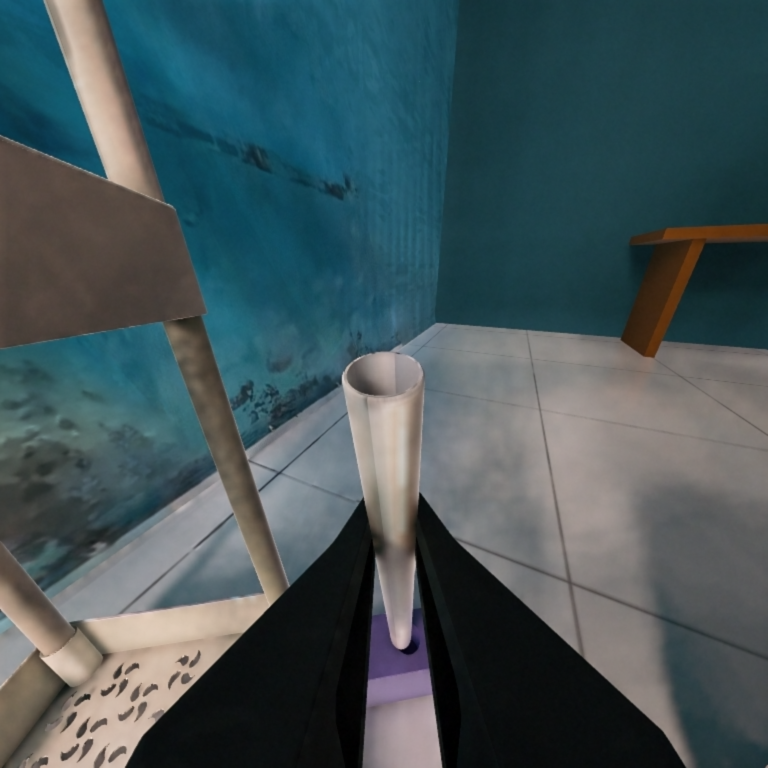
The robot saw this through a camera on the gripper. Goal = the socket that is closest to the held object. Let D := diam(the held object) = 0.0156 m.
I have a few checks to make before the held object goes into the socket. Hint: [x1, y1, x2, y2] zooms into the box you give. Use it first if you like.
[360, 570, 470, 680]
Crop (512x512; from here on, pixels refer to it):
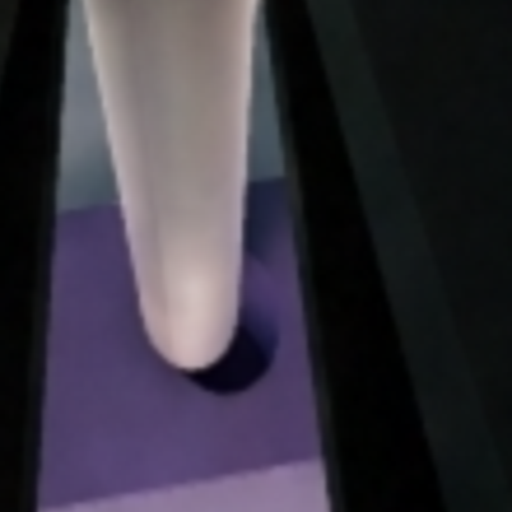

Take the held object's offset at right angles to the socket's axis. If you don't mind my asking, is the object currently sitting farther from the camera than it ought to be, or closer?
closer

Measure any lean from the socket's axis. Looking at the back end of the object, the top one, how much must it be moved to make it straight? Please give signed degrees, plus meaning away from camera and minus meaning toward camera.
+14°

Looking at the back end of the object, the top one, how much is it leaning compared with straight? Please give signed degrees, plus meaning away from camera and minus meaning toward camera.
-14°

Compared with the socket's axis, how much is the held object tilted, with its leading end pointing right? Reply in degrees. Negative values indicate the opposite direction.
1

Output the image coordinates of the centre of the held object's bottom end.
(189, 302)

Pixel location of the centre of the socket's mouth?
(220, 313)

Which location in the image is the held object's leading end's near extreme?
(185, 368)

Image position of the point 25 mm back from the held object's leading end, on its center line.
(187, 268)

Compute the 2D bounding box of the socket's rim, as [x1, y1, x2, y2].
[160, 239, 280, 394]

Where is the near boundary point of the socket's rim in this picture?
(216, 393)

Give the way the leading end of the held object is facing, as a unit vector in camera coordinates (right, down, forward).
[0.05, 0.79, 0.61]

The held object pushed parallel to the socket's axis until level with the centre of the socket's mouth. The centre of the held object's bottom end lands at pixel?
(188, 319)
